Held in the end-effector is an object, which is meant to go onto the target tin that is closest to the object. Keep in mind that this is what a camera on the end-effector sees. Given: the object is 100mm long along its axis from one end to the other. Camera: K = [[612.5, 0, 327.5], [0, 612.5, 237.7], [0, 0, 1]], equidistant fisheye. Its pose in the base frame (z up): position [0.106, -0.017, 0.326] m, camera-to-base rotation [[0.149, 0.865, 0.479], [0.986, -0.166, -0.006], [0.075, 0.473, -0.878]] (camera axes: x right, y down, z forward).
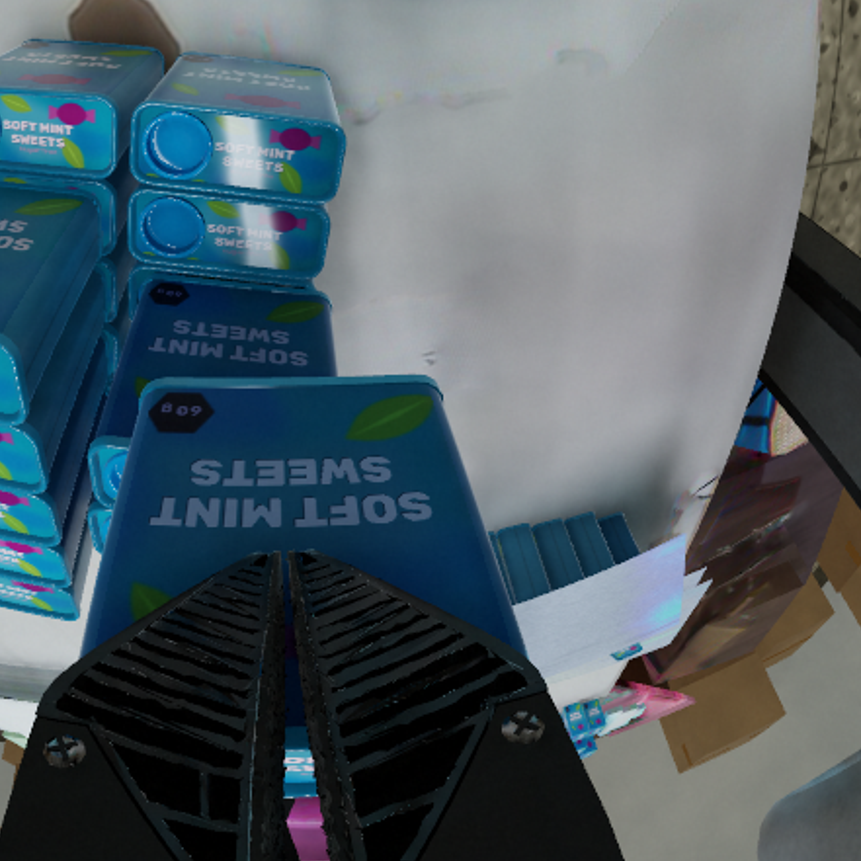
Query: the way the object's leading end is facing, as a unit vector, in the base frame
[0.08, -0.01, -1.00]
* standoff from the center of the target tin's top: 100.4 mm
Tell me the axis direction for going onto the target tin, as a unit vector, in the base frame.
[0.00, 0.00, -1.00]
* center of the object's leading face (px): [291, 426]
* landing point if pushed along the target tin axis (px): [285, 252]
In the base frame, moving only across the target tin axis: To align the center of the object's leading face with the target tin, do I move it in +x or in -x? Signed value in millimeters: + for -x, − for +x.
12.2
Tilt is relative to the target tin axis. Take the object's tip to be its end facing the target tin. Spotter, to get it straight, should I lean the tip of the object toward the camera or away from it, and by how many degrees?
Toward the camera, 4°
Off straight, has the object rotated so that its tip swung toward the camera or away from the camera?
Away from the camera
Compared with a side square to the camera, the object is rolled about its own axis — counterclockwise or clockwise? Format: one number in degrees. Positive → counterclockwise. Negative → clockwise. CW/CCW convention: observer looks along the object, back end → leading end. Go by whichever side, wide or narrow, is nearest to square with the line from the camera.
-1
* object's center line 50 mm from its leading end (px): [297, 569]
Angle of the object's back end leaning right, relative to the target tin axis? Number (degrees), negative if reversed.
-1
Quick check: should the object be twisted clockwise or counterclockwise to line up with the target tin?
clockwise
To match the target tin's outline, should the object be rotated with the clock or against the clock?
with
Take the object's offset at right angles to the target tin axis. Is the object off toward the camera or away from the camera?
away from the camera
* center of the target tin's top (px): [227, 236]
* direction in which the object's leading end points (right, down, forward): [-0.07, -0.40, 0.91]
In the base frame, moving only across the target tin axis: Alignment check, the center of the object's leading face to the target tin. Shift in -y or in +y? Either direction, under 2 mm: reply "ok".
-y
